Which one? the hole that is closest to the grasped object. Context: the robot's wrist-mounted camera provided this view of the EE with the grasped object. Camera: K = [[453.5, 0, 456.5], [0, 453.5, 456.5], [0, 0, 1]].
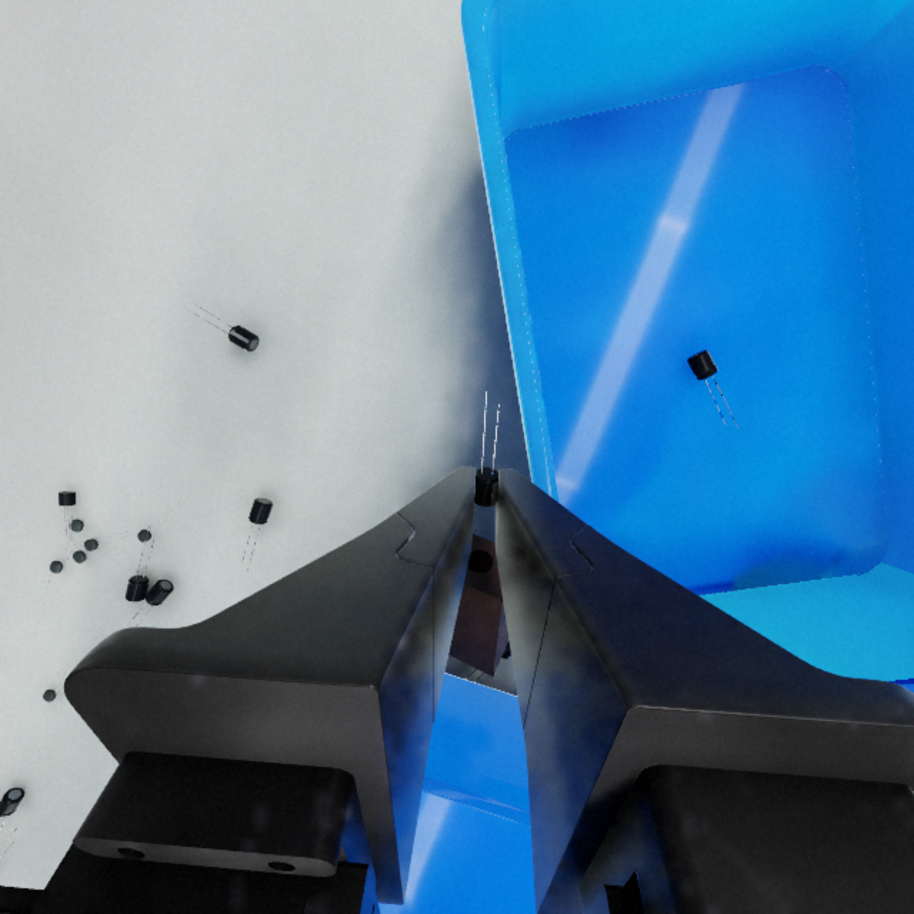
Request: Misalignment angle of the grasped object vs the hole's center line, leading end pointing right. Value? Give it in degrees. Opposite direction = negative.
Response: 0
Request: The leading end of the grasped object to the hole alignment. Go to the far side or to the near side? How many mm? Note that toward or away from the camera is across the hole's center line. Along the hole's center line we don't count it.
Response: Near side, 1.5 mm
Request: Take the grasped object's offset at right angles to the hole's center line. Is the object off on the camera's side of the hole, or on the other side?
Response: the other side
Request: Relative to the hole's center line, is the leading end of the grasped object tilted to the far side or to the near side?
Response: Near side
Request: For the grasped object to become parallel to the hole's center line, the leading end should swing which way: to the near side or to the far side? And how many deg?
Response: Far side, 7°
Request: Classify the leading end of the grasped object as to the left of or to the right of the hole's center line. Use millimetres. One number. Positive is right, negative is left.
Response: 0.3
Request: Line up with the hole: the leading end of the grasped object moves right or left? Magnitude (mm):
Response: Left, 0.3 mm
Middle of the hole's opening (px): (479, 561)
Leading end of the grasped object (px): (485, 500)
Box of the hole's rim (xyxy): [465, 550, 493, 573]
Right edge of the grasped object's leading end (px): (498, 501)
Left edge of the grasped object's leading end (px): (471, 499)
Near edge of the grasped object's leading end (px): (484, 508)
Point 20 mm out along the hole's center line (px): (483, 509)
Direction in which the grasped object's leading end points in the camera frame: [-0.03, 0.84, 0.54]
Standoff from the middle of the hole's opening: 21.8 mm
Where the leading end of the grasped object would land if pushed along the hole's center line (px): (481, 557)
